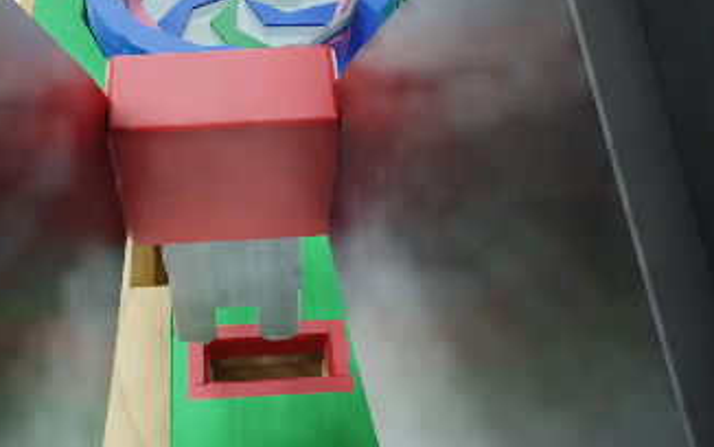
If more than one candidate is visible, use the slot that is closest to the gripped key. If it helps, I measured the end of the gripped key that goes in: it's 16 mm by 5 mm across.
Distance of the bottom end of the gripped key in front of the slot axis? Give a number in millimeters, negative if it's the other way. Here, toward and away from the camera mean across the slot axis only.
1.5
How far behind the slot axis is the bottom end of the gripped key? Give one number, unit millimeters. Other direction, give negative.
-1.5
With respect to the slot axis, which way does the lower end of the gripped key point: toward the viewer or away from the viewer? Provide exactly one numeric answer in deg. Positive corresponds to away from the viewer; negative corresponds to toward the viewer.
7
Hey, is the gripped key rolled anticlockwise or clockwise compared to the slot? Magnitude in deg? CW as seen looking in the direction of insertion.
0°
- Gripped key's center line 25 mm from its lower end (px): (231, 237)
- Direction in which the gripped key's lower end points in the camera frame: [0.02, 0.58, 0.81]
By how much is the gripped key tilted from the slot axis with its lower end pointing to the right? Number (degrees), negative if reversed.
0
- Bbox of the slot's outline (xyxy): [206, 335, 331, 382]
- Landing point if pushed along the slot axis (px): (240, 368)
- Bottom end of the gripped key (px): (238, 334)
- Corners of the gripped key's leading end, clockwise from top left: (185, 326), (290, 320), (292, 343), (185, 348)
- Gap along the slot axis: 8.8 mm
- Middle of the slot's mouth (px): (268, 358)
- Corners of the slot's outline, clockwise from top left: (206, 342), (327, 335), (331, 374), (207, 382)
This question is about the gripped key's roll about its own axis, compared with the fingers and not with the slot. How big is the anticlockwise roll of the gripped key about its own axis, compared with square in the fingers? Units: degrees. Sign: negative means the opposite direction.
0
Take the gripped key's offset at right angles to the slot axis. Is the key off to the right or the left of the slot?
It's off to the left.
